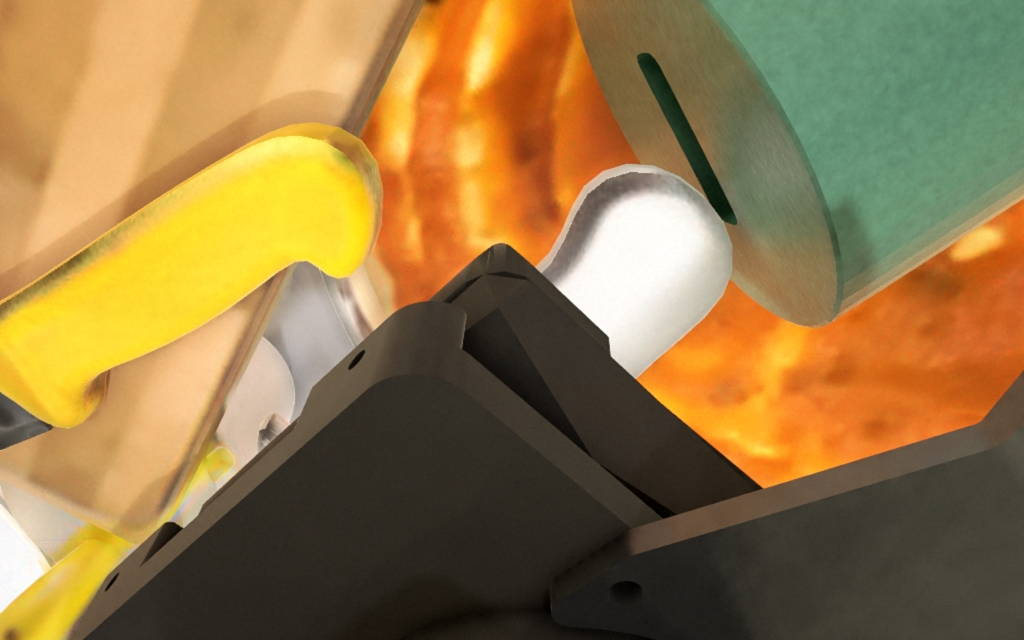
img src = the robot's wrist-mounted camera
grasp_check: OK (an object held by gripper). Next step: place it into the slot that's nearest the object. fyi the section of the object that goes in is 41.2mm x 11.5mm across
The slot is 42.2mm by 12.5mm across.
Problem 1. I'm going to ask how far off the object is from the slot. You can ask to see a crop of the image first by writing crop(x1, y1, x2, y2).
crop(350, 0, 890, 540)
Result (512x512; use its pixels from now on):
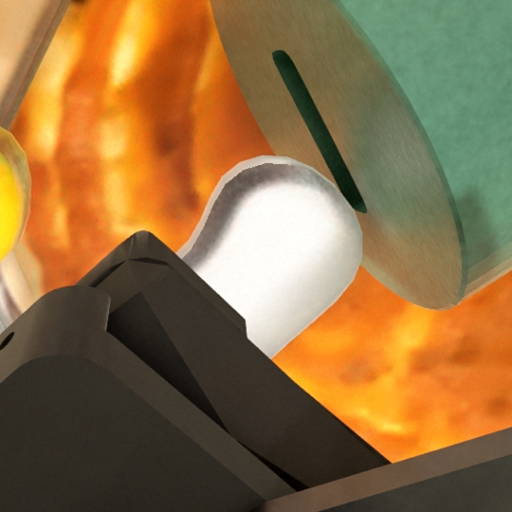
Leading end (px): (340, 192)
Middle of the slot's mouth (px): (320, 134)
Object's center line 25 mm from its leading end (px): (255, 261)
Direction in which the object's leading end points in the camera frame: [0.74, -0.62, -0.26]
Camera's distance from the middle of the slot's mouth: 17.5 cm
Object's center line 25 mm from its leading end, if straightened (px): (248, 251)
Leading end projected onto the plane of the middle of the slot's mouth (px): (350, 185)

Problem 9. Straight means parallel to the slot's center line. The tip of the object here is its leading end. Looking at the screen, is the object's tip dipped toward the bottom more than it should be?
No

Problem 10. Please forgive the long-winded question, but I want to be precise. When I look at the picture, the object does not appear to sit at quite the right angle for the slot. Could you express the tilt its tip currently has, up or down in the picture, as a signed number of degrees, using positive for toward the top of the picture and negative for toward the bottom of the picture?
+6.9°

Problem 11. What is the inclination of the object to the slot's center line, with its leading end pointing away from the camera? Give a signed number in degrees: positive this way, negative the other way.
-14.6

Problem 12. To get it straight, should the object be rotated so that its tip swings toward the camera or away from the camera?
Away from the camera

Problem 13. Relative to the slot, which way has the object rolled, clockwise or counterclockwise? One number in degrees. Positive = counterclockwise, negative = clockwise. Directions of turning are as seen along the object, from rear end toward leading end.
+0.9

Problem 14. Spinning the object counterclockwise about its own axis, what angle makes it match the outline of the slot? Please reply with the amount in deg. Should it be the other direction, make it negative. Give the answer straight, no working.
-0.9

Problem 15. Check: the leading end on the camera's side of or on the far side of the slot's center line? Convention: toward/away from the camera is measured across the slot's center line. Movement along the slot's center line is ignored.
Far side
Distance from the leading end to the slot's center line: 13.6 mm
